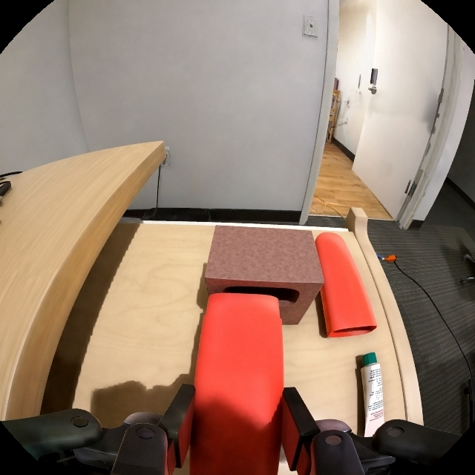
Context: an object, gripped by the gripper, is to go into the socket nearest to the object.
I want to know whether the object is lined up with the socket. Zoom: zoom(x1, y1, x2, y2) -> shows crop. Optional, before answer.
zoom(50, 205, 320, 475)
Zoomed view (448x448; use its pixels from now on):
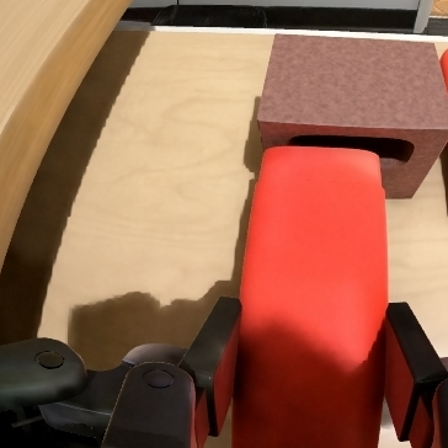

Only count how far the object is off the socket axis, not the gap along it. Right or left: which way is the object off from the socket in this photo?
It's off to the left.

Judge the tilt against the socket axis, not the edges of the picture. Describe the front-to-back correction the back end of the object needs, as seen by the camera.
Leaning away from the camera

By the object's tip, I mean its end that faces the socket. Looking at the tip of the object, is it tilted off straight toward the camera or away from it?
Away

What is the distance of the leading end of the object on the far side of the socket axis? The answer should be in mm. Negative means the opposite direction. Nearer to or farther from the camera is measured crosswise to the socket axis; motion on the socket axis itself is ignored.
-0.4
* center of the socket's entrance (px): (350, 153)
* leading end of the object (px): (321, 161)
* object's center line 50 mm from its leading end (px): (313, 303)
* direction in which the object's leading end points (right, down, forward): [0.06, -0.62, 0.78]
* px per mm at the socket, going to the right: 2.8
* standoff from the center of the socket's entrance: 3.9 mm
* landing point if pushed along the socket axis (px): (321, 152)
